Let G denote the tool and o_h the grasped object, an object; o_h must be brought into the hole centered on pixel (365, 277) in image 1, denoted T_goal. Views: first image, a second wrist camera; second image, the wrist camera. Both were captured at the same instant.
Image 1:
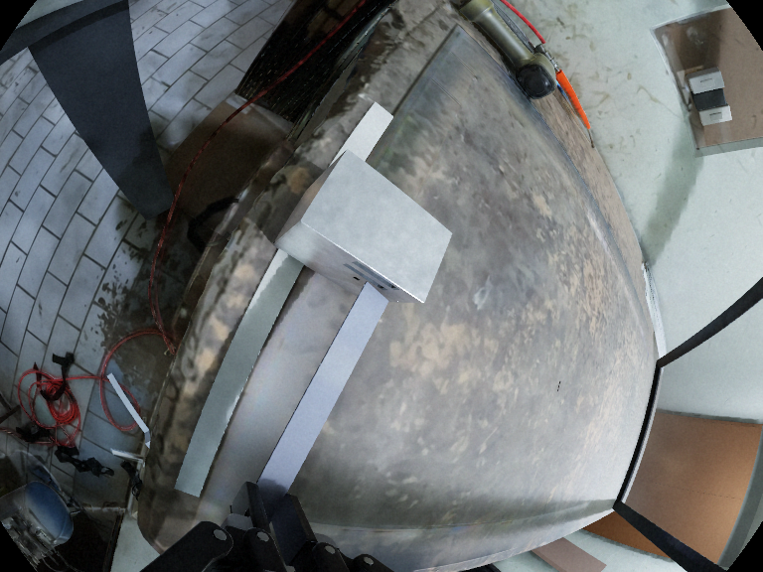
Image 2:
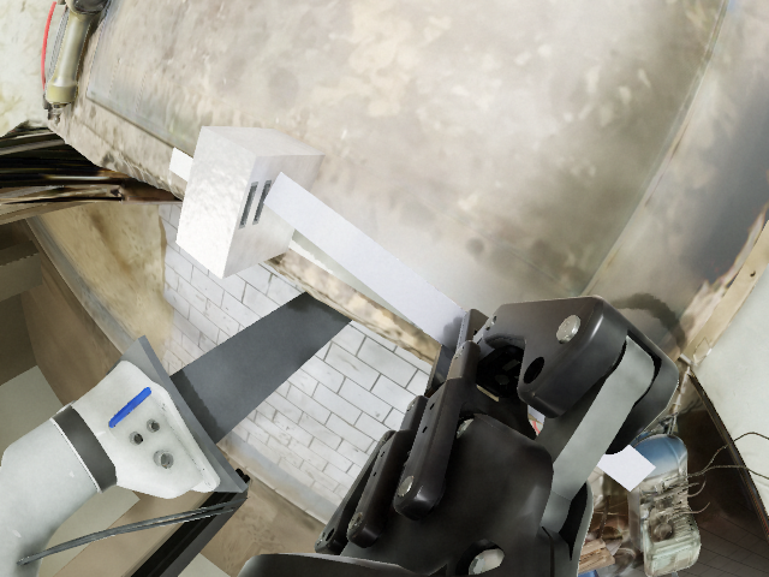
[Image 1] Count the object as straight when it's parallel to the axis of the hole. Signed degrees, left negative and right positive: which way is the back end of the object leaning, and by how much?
-3°

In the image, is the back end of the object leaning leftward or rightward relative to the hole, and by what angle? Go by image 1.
Leftward, 3°

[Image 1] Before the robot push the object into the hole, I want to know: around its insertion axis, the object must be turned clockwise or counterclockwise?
Counterclockwise

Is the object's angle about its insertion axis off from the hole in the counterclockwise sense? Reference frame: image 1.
No.

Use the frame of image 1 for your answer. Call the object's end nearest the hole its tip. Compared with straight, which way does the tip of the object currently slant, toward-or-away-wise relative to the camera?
Away from the camera

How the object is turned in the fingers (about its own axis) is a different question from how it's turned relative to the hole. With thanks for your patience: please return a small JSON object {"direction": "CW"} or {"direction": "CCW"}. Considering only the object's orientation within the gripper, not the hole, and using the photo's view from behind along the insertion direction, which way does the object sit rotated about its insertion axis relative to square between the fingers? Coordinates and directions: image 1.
{"direction": "CW"}

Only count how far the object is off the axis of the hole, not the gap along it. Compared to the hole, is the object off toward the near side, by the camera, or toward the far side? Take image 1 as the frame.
Toward the far side, 5.5 mm.

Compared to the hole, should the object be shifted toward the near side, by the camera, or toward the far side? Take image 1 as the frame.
Toward the near side, 5.5 mm.

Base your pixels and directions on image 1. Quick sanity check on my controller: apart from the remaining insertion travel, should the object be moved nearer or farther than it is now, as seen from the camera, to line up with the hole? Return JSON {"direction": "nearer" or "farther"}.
{"direction": "nearer"}

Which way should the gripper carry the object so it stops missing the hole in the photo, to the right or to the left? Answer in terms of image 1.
It should carry it to the left.

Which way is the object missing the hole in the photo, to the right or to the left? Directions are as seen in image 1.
It's missing it to the right.
